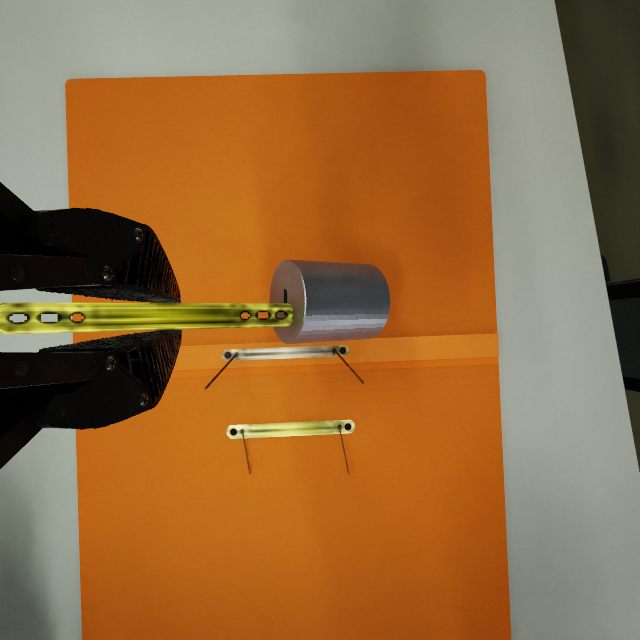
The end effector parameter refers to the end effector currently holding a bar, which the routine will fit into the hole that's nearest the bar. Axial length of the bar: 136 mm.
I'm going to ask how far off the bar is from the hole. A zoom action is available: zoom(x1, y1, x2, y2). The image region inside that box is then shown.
zoom(220, 260, 340, 380)
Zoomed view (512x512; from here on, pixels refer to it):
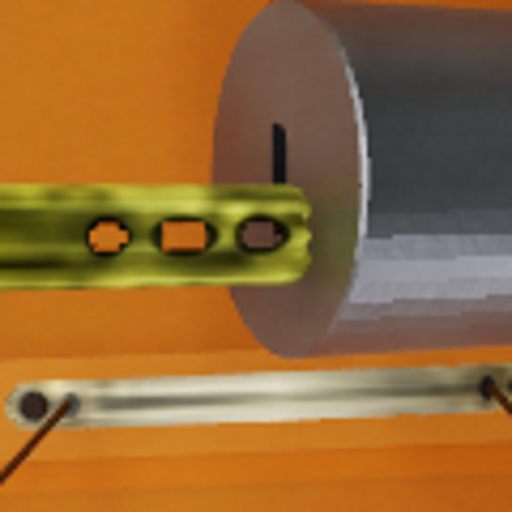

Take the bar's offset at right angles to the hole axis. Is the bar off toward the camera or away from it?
toward

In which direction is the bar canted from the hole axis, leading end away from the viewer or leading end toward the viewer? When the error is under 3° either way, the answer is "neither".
neither

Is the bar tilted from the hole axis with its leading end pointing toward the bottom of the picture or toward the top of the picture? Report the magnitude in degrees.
Down, 1°

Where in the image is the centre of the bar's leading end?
(308, 234)

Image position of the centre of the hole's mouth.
(279, 179)

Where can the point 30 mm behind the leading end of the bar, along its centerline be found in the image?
(96, 237)

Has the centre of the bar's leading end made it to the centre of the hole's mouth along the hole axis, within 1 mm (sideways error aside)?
Yes

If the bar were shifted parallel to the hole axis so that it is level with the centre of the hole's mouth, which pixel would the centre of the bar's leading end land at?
(312, 234)
